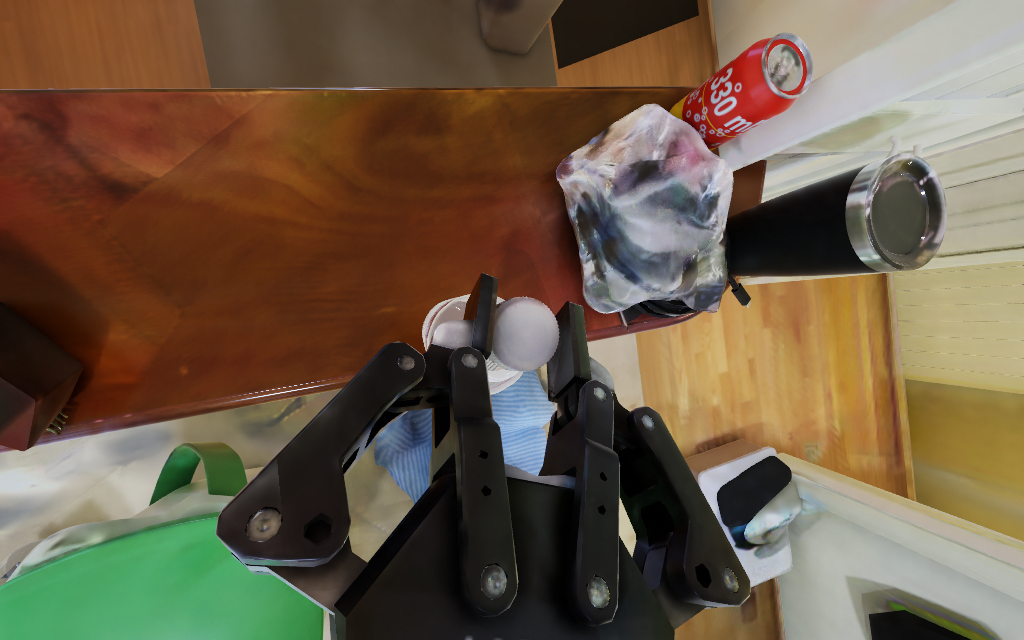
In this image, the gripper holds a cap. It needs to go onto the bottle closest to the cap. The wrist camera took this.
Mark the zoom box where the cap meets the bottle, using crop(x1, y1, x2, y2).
crop(420, 240, 570, 390)
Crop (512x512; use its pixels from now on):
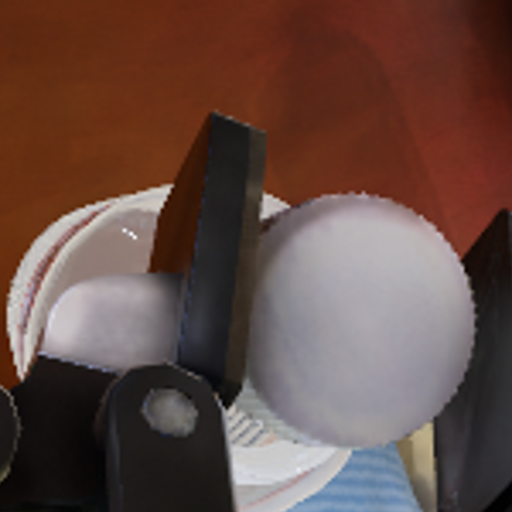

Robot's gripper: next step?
Tilt the cap's tail end 6° toward the bottom of the picture, pivoting on its leading end. Move the cap 11 mm toward the bottom of the picture. Then guide it straight on.
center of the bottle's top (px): [276, 390]
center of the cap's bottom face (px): [321, 325]
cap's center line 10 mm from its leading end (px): [346, 321]
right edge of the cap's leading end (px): [434, 323]
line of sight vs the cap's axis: 17°
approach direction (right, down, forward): [-0.26, -0.02, 0.97]
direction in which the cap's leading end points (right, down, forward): [-0.29, 0.08, 0.95]
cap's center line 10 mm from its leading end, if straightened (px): [343, 329]
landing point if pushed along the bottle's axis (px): [279, 316]
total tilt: 6°
